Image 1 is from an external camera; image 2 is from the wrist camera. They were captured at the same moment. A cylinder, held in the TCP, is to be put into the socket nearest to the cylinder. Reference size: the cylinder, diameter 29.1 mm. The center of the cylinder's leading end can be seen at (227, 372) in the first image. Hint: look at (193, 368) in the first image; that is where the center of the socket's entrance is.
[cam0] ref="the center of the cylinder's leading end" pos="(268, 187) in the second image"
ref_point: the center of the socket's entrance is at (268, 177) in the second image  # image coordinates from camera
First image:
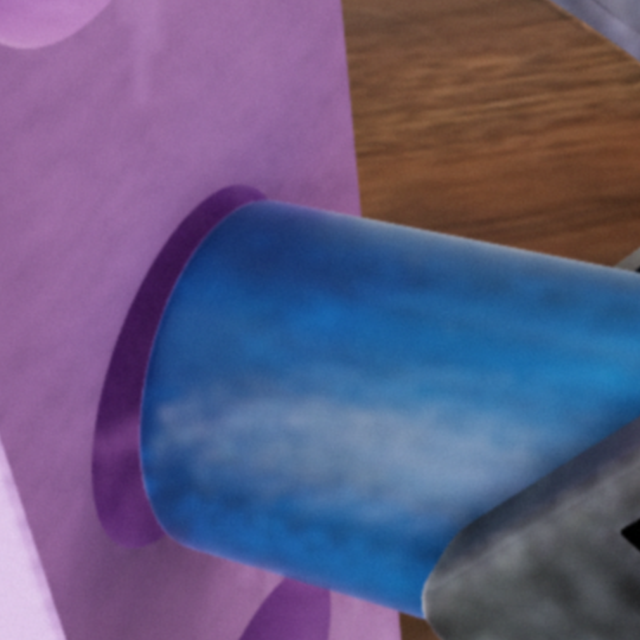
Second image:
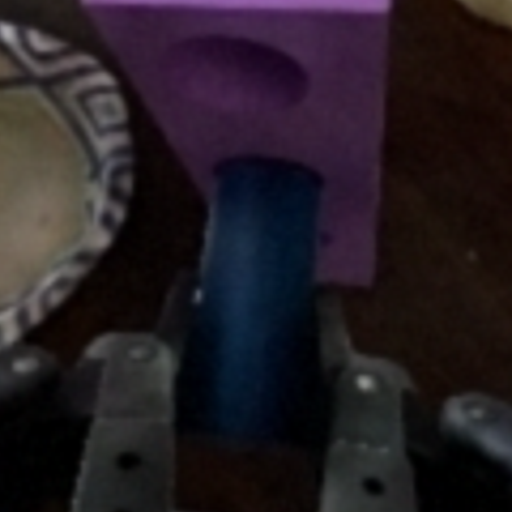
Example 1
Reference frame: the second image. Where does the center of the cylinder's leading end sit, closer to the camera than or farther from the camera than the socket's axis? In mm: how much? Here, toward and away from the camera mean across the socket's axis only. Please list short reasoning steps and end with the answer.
The second image: leading end at (268, 187), socket at (268, 177)
The first image: leading end at (227, 372), socket at (193, 368)
Let g be the gap along the axis, d the offset away from the second image's camera, and s the offset to the right in the second image
s ≈ 0.4 mm
In the second image it looks 2.7 mm out along the axis: 0.94 g + 0.34 d = 2.7
In the first image it looks -0.6 mm across the axis (down is positive): 0.68 d - 0.74 s = -0.6
Solving: g = 3.0 mm, d = -0.4 mm
Final answer: 0.4 mm closer
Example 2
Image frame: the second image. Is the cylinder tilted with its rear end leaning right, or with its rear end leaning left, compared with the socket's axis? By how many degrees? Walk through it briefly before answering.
Leading end at (268, 187)
50 mm back along its center line: (244, 392)
If it were straight, that would be at (241, 394)
The difference has a component of 2.1 px right
At about 4.37 px/mm, that's 2.1 / 4.37 = 0.5 mm
Its rear end leans asin(0.5 / 50) = 1° that way, so its leading end points left
Final answer: 1 degree right
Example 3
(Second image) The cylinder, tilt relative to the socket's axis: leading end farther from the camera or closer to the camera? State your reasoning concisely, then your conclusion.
If it were straight, the cylinder would be seen about 71° from end-on
It's seen about 65° from end-on
Its rear end leans 71 - 65 = 6° closer to the camera, so its leading end points farther from the camera
Final answer: Farther
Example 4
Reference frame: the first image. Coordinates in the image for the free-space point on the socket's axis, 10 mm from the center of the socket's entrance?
(301, 406)
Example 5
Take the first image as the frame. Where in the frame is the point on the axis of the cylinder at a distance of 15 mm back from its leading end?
(395, 414)
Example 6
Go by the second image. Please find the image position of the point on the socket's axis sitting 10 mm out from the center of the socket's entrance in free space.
(263, 213)
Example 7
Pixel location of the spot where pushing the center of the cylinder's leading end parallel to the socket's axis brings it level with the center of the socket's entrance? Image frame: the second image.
(270, 177)
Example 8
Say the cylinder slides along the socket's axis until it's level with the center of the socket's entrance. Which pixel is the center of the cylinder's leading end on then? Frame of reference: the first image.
(195, 361)
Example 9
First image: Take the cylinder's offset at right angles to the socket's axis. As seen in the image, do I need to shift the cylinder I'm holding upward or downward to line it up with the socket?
downward
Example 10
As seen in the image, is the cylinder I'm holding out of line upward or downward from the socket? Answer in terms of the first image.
upward
